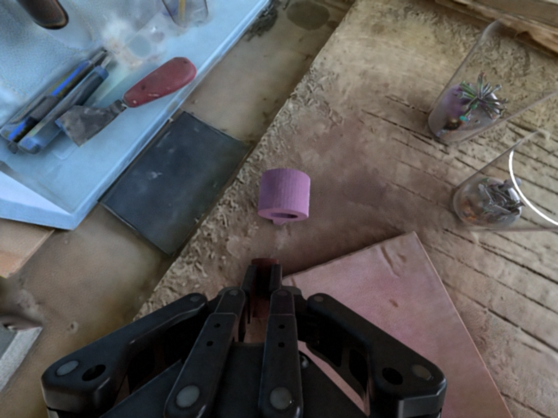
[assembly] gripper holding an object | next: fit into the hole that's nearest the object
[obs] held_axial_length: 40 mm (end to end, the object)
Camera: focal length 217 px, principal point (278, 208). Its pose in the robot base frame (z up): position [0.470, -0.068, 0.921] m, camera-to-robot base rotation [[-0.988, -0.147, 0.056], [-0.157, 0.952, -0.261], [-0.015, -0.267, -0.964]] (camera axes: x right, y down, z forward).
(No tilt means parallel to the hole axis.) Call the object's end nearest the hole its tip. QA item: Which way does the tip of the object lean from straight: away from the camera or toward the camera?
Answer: The tip leans 3° away from the camera.
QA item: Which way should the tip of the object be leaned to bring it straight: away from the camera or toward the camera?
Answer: The tip should be leaned 3° toward the camera.
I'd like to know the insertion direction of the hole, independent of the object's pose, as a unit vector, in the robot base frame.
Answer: [0.07, -1.00, 0.00]
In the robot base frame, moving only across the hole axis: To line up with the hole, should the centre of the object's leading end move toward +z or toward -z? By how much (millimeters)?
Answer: Unclear from this view: somewhere between 3.0 mm +z and 16.0 mm +z. I'd look again from closer, or from another side.
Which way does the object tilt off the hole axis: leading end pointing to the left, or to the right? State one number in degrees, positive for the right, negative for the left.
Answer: -5
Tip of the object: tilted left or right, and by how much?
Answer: Left by 5°
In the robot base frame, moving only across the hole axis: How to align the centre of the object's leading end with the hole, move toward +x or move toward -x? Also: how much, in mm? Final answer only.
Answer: -x, 10.6 mm
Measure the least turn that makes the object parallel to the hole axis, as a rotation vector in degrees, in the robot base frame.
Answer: [-3, 0, -5]
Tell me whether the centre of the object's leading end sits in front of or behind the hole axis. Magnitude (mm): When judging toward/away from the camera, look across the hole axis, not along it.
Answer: Unclear from this view: somewhere between 0.0 mm and 13.0 mm behind. A closer look or another angle would help.
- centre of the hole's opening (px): (282, 215)
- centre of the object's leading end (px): (264, 258)
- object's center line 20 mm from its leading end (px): (264, 287)
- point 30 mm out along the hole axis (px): (279, 255)
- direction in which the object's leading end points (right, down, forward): [0.00, -0.95, 0.32]
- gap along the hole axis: 32.7 mm
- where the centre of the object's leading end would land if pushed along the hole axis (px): (269, 216)
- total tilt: 6°
